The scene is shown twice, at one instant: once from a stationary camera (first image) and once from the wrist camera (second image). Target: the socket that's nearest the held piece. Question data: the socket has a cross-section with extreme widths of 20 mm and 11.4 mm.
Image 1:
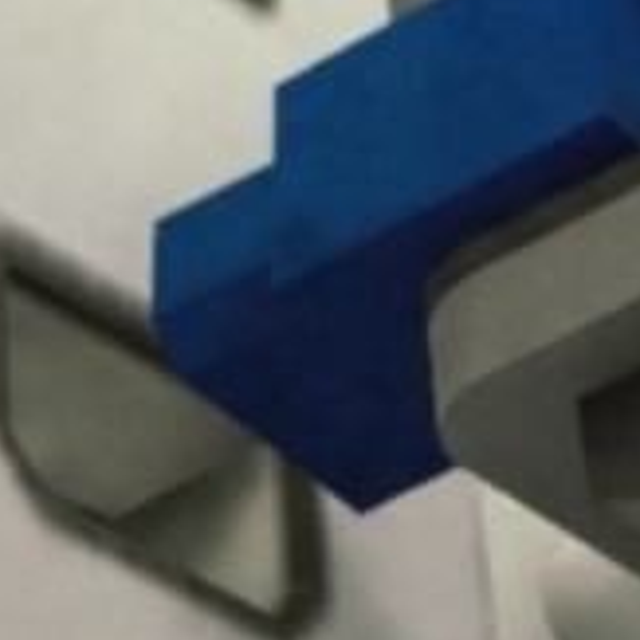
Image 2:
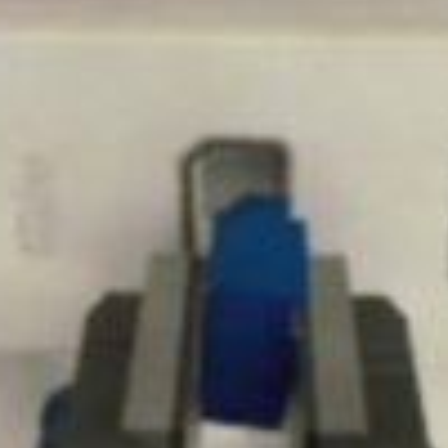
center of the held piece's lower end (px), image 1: [271, 381]
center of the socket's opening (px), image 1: [162, 450]
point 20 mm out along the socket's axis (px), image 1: [513, 265]
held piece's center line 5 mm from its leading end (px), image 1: [358, 337]
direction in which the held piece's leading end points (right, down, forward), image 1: [-0.81, 0.40, 0.44]
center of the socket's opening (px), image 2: [234, 214]
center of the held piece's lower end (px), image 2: [251, 246]
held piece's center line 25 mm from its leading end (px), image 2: [246, 356]
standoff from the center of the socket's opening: 5 mm
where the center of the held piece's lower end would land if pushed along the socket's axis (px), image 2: [251, 227]
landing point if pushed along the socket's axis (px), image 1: [190, 424]

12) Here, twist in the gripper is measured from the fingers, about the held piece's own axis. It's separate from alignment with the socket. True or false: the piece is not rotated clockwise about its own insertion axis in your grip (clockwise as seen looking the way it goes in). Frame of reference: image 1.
False

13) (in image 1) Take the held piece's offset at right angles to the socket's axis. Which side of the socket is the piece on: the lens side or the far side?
the far side

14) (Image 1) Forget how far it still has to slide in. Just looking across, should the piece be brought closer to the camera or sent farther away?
closer

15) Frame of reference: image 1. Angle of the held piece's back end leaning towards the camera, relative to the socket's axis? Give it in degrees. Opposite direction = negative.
-0.2

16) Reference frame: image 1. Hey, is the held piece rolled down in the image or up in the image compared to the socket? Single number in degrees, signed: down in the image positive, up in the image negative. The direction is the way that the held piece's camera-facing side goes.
-8.4

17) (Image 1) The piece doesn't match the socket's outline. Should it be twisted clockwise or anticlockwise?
anticlockwise
